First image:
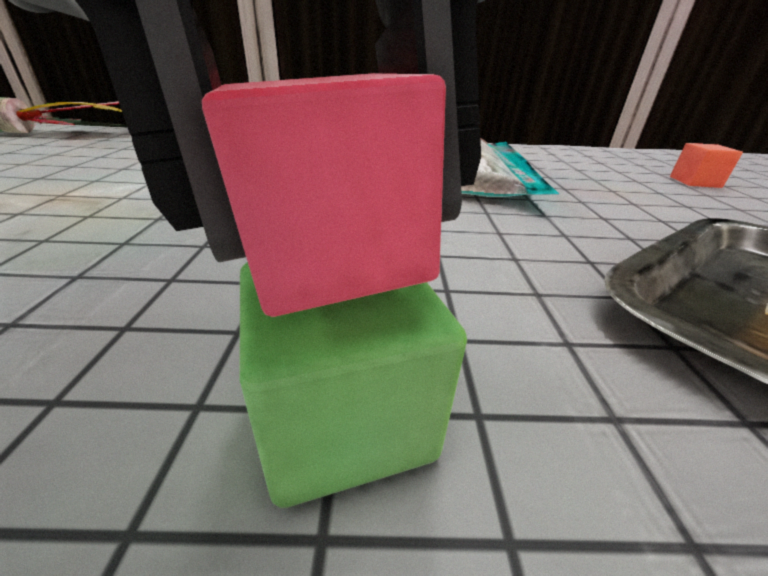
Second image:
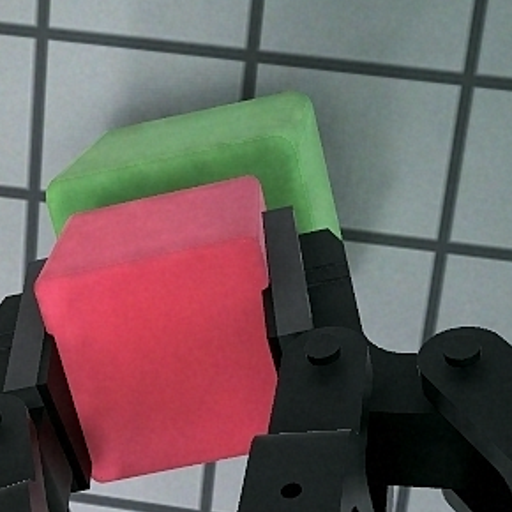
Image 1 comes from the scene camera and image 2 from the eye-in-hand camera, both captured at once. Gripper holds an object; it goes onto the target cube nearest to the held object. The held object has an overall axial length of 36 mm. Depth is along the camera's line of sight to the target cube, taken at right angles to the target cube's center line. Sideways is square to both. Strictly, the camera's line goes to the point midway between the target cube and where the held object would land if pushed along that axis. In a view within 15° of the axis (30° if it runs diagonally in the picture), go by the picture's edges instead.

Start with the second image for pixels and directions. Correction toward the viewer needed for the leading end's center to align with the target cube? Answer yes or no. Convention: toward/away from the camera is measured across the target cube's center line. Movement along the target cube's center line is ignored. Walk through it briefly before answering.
The second image: leading end at (185, 285), target cube at (192, 281)
The first image: leading end at (339, 260), target cube at (341, 290)
Let g be the gap along the axis, d the offset away from the second image's camera, and s the offset to the right in the second image
s ≈ -0.9 mm
In the second image it looks 1.2 mm out along the axis: 0.35 g + 0.94 d + 0.01 s = 1.2
In the first image it looks 6.9 mm out along the axis: 0.83 g + 0.5 d + 0.25 s = 6.9
Solving: g = 10.1 mm, d = -2.5 mm
Answer: No
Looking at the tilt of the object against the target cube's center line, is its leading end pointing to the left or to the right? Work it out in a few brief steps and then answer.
Leading end at (185, 285)
30 mm back along its center line: (173, 350)
If it were straight, that would be at (155, 345)
The difference has a component of 18.4 px to the right
At about 6.29 px/mm, that's 18.4 / 6.29 = 2.9 mm
Its rear end leans asin(2.9 / 30) = 6° that way, so its leading end points to the left
Answer: Left
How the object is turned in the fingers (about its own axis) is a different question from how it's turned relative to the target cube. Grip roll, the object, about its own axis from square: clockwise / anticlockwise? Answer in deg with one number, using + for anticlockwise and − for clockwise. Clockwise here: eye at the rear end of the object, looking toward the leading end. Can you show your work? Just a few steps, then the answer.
Across its leading end, its midline runs from (92, 304) to (279, 265)
Square in the fingers, that would run from (92, 304) to (279, 265)
So it's rolled about 0°
Answer: 0
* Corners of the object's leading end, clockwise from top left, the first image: (259, 243), (386, 221), (442, 281), (264, 322)
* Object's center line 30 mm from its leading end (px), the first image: (319, 119)
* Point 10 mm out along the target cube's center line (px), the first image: (340, 255)
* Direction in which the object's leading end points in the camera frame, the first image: [0.06, 0.84, 0.54]
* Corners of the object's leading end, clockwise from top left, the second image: (66, 213), (257, 171), (300, 354), (117, 391)
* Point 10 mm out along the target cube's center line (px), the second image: (184, 298)
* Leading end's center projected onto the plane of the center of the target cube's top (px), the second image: (193, 268)
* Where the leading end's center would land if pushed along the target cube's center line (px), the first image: (340, 296)
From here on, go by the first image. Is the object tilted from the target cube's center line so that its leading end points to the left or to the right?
Right
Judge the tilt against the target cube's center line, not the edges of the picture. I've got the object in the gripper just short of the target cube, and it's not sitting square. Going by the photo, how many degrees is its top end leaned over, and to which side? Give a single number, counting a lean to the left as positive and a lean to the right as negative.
6°
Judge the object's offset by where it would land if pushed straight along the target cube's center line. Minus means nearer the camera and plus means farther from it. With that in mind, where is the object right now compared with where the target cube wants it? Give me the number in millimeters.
-2.6 mm
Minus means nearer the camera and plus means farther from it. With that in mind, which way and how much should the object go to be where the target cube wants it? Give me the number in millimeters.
+2.6 mm
